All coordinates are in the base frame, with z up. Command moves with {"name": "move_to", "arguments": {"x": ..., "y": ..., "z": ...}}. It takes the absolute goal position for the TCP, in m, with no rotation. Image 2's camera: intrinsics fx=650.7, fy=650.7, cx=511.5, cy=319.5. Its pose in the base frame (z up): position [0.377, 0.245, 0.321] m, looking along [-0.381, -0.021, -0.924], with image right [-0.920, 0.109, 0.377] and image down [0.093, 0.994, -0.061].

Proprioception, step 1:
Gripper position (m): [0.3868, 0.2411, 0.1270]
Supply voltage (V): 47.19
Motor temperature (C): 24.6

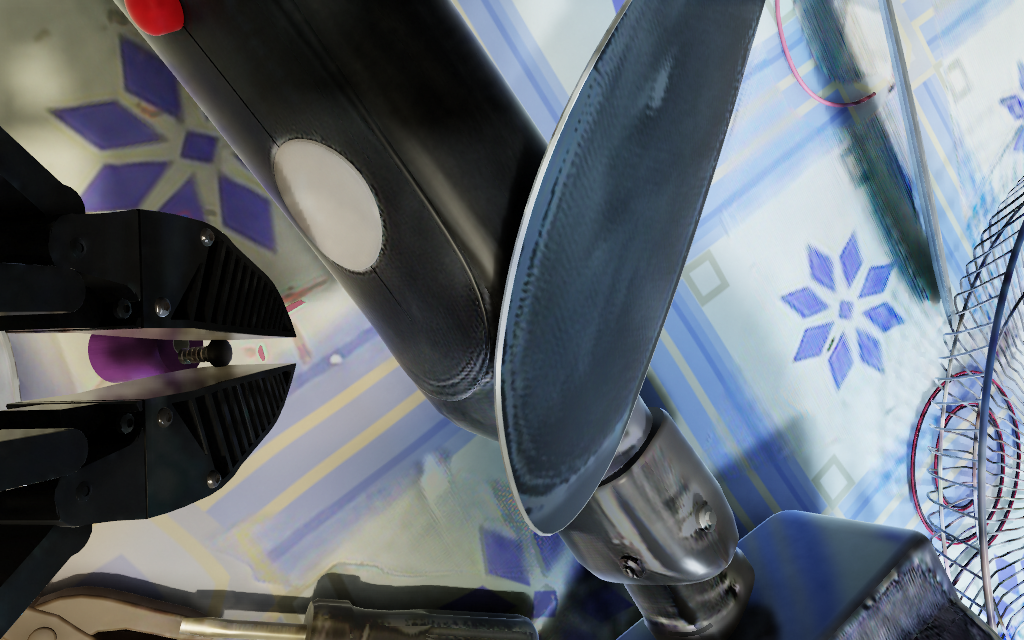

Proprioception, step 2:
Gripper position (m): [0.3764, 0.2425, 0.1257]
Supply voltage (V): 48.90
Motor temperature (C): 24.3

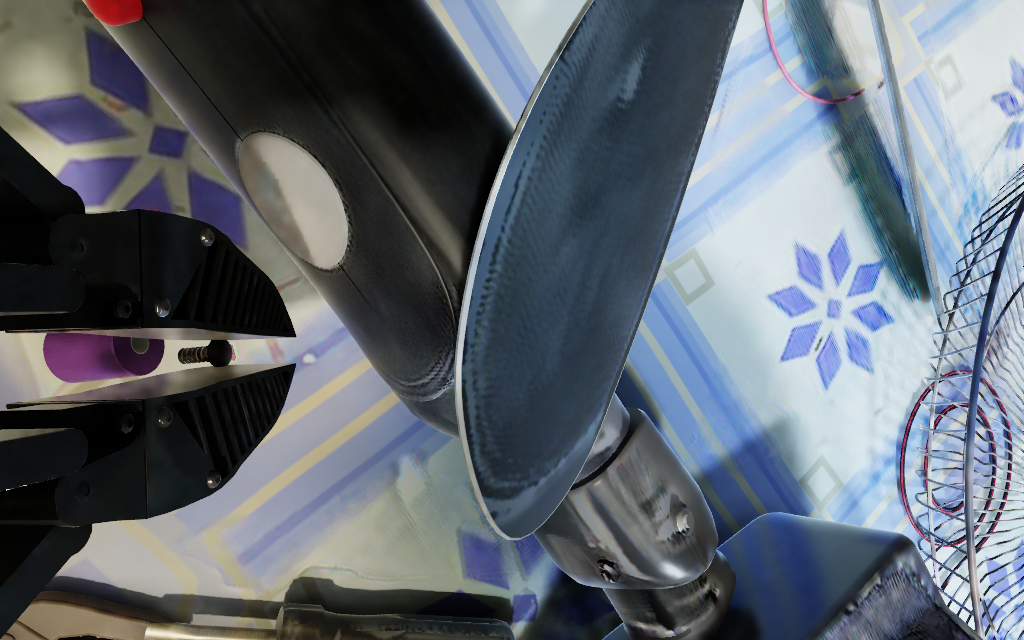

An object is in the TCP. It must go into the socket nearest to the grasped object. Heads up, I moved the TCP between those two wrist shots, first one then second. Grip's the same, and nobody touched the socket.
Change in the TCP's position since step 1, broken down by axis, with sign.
[-0.0104, 0.0014, -0.0013]
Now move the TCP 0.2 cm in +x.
{"name": "move_to", "arguments": {"x": 0.3784, "y": 0.2425, "z": 0.1257}}
